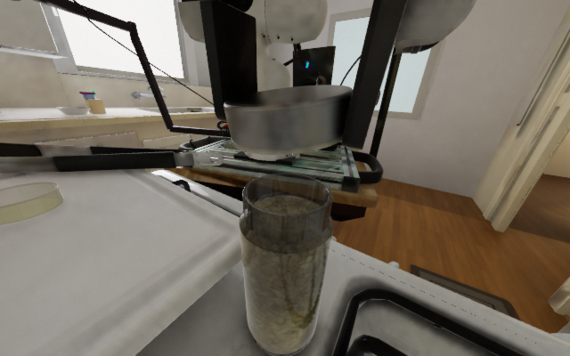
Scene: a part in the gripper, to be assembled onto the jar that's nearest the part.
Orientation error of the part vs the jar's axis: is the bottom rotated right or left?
Right
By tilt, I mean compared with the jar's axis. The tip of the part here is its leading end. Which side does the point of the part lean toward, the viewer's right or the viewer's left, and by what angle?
The viewer's right, 8°
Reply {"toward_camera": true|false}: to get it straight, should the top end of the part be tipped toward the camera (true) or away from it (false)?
{"toward_camera": false}
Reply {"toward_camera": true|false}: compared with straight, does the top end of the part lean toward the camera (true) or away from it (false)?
{"toward_camera": true}
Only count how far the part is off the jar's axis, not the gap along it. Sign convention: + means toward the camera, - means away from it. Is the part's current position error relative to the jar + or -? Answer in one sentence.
The error is -.
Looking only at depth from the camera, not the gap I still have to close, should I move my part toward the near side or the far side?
Toward the near side.
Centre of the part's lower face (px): [290, 131]
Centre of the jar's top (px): [287, 189]
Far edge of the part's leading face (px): [289, 117]
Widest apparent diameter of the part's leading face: 120 px
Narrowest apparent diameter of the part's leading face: 38 px
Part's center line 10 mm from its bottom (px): [287, 104]
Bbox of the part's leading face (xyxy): [231, 116, 351, 156]
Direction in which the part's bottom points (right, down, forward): [0.10, 0.85, 0.52]
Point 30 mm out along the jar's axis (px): [290, 117]
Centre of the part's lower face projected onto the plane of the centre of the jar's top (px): [287, 187]
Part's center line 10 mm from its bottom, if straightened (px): [291, 104]
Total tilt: 11°
